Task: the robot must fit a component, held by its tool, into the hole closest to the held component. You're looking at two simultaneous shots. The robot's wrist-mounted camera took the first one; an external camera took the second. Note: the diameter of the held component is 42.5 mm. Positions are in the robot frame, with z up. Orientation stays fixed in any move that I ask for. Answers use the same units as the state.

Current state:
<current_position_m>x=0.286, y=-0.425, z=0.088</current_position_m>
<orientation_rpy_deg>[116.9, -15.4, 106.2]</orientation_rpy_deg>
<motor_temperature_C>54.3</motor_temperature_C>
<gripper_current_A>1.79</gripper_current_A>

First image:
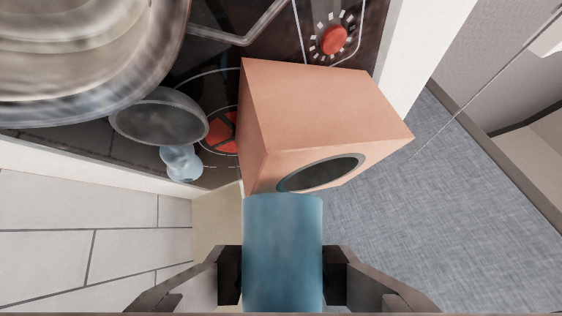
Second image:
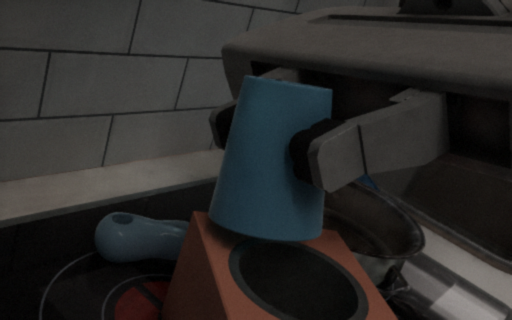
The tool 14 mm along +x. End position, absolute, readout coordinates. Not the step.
x=0.300, y=-0.425, z=0.088
